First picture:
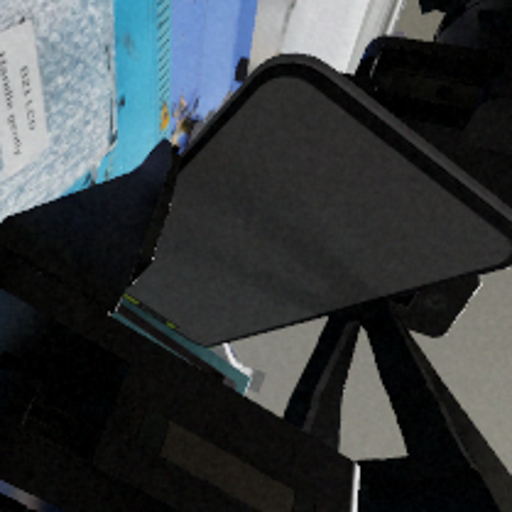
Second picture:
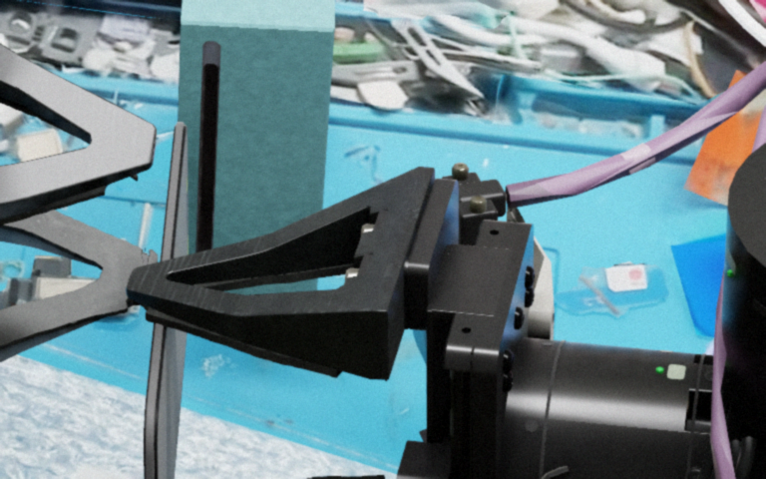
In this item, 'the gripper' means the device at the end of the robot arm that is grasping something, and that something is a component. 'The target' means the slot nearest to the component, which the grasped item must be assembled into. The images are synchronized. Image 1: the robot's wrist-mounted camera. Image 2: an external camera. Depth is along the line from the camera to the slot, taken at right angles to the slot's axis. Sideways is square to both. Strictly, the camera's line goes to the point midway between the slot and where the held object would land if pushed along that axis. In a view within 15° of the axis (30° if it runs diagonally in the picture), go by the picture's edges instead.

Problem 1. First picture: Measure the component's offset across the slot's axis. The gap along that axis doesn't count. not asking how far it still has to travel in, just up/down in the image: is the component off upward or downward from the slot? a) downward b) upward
b

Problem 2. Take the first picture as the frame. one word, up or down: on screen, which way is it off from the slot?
up

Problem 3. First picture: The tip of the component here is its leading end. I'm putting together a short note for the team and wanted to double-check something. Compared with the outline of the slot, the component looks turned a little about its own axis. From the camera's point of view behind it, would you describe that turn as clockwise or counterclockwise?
Counterclockwise

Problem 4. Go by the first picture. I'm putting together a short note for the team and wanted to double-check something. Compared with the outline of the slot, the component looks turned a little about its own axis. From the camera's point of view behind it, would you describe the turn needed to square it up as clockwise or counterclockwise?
Clockwise

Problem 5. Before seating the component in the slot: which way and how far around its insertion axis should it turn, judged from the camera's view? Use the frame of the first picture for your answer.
clockwise 2.0°

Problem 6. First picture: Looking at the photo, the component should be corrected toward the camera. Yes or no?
No

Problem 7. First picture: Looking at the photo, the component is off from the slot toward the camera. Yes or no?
Yes

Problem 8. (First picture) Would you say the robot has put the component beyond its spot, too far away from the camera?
No
